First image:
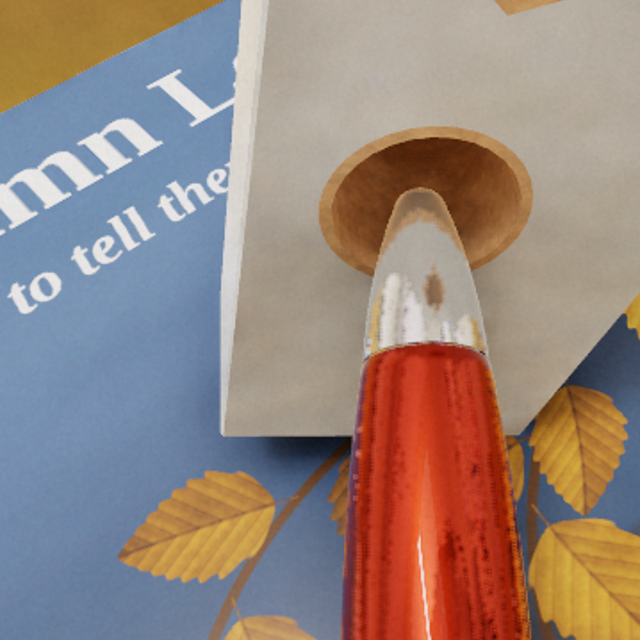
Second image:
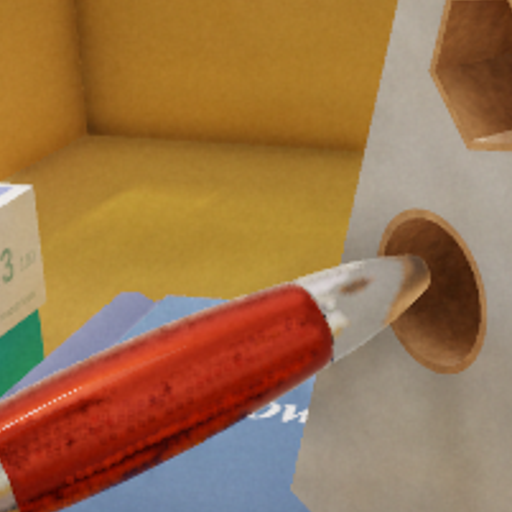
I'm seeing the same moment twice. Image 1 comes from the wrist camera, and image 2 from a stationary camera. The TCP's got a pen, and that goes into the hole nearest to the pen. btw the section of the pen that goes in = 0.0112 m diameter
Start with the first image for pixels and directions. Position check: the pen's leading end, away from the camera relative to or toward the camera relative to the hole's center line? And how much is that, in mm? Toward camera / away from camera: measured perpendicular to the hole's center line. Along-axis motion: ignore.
2.7 mm toward
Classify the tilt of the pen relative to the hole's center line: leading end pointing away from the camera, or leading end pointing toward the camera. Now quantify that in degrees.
10.9° toward
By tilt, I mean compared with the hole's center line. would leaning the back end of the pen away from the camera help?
no
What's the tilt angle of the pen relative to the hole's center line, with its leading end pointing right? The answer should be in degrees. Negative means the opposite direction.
+7.3
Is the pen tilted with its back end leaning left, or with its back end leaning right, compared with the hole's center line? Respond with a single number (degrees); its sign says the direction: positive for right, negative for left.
-7.3
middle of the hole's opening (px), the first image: (428, 214)
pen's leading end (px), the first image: (420, 198)
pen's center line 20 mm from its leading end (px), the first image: (428, 426)
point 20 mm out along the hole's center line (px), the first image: (465, 412)
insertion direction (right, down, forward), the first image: [-0.18, -0.86, 0.47]
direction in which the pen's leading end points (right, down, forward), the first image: [-0.06, -0.95, 0.30]
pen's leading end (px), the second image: (422, 269)
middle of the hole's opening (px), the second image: (430, 292)
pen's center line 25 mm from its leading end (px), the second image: (230, 361)
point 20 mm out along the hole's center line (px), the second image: (286, 338)
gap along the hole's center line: 0.6 mm
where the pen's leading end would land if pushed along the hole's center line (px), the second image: (426, 268)
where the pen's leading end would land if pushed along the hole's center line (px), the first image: (419, 193)
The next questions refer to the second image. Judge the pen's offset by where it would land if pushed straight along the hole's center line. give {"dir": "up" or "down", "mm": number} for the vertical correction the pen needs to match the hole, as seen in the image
{"dir": "down", "mm": 2.6}
